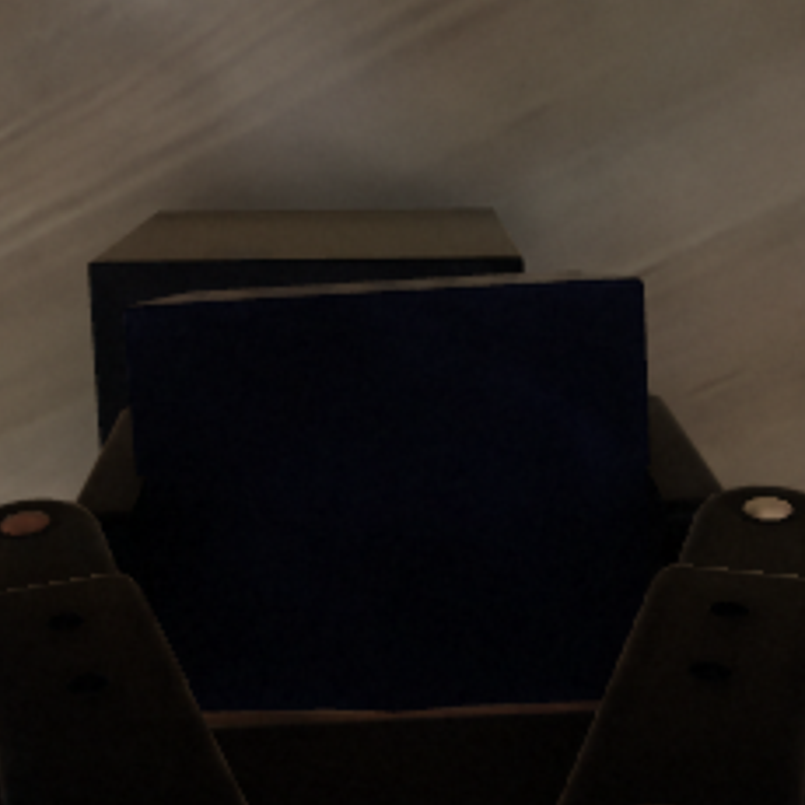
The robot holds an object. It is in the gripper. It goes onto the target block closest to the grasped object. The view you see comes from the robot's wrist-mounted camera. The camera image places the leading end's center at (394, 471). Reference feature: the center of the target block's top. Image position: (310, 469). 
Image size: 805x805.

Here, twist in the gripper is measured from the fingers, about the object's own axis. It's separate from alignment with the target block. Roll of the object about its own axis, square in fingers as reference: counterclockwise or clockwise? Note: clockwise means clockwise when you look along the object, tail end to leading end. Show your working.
Across its leading end, its midline runs from (204, 482) to (585, 461)
Square in the fingers, that would run from (204, 476) to (585, 467)
So it's rolled about 2° counterclockwise
So: counterclockwise

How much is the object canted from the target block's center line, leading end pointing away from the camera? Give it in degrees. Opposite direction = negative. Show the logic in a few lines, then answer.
Leading end at (394, 471)
50 mm back along its center line: (395, 550)
If it were straight, that would be at (391, 615)
The difference has a component of 63.4 px closer to the camera
At about 9.68 px/mm, that's 63.4 / 9.68 = 6.5 mm
Its tail end leans asin(6.5 / 50) = 7° that way, so its leading end points farther from the camera
So: 7

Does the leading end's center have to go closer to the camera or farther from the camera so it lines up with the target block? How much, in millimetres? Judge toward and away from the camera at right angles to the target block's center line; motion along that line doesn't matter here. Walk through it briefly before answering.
Leading end at (394, 471), target block at (310, 469)
Gap along the axis ≈ 36.6 mm
Pushed straight on, it lands at (395, 404)
Its miss has a component of 74.6 px closer to the camera
Scale that way ≈ 6.24 px/mm
Offset = 74.6 / 6.24 = 12.0 mm
So: farther, 12.0 mm

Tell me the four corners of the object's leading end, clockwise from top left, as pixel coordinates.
(190, 291), (577, 269), (591, 645), (218, 665)

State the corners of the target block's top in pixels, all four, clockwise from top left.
(83, 260), (526, 255), (520, 663), (112, 666)

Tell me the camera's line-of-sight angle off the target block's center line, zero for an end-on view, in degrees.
17°

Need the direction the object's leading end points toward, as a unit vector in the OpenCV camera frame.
[0.00, -0.15, 0.99]
